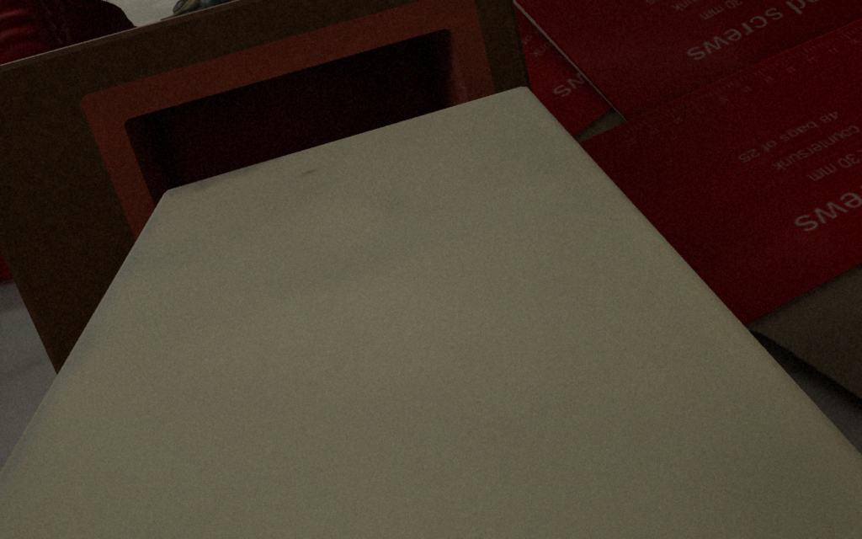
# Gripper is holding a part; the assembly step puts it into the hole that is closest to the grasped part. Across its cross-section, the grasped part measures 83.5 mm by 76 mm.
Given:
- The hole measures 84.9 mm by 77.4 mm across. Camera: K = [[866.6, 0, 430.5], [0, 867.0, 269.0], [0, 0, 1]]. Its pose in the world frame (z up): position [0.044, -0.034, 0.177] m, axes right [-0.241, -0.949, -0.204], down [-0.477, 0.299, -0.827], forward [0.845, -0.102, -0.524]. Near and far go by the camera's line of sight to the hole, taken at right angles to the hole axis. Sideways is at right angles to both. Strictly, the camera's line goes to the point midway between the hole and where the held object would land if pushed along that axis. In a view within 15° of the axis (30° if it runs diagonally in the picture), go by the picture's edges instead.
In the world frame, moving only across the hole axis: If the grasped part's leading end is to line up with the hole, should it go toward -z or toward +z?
+z
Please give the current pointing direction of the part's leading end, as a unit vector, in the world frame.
[0.98, -0.13, -0.13]
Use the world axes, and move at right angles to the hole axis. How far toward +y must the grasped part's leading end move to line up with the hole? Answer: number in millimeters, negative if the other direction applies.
7.4
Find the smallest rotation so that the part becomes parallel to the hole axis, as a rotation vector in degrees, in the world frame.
[1, 4, 7]
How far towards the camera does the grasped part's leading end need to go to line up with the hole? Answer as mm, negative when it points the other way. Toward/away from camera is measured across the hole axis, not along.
11.7
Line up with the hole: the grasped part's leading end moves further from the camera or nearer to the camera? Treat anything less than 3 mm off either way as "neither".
Nearer
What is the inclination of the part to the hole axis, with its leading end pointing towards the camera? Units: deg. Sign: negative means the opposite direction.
4
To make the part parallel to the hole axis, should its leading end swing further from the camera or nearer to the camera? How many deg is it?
Further, 4°
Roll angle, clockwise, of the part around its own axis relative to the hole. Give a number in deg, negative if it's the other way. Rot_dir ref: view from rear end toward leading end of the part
-1
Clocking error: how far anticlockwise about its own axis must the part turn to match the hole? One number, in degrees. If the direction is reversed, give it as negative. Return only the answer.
-1
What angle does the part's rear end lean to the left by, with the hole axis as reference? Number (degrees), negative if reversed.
8
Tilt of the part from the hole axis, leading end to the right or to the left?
Right
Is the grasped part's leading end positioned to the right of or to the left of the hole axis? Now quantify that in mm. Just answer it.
Right, 6.3 mm
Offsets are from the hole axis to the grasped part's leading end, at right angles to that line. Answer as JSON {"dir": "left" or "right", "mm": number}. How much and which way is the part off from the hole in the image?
{"dir": "right", "mm": 6.3}
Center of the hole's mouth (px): [342, 244]
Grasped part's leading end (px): [401, 314]
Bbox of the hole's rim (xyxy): [121, 26, 527, 440]
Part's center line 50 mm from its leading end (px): [419, 449]
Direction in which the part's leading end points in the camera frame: [-0.09, -0.40, 0.91]
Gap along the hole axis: 27.8 mm
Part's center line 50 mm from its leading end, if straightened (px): [451, 419]
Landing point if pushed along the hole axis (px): [383, 275]
